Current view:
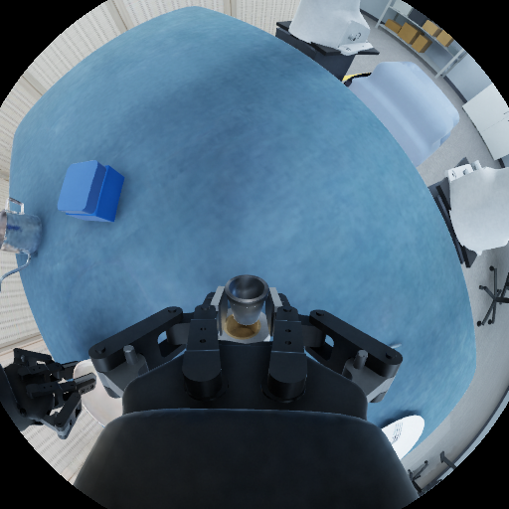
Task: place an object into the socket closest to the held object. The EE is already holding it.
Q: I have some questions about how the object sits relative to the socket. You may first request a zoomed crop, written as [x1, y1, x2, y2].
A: [180, 280, 280, 380]
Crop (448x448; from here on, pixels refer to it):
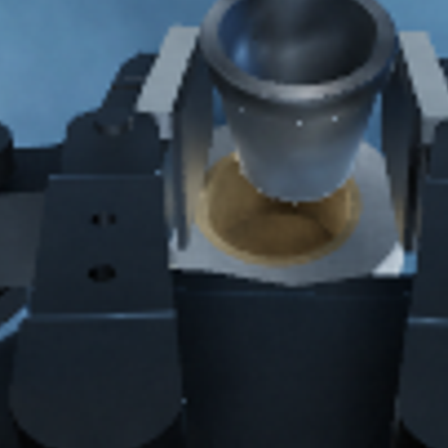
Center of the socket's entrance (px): [277, 201]
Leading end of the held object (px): [296, 162]
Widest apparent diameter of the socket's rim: 147 px
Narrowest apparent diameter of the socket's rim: 106 px
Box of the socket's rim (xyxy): [203, 151, 350, 257]
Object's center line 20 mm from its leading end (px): [298, 82]
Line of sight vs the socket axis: 43 degrees
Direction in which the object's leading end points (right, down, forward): [-0.03, 0.87, 0.50]
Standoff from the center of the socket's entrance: 10.6 mm
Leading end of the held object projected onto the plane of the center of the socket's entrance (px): [296, 202]
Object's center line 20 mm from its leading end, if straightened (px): [298, 78]

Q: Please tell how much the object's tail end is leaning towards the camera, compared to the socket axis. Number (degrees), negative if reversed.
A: 3

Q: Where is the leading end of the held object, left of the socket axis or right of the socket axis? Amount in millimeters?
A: 3.6 mm right
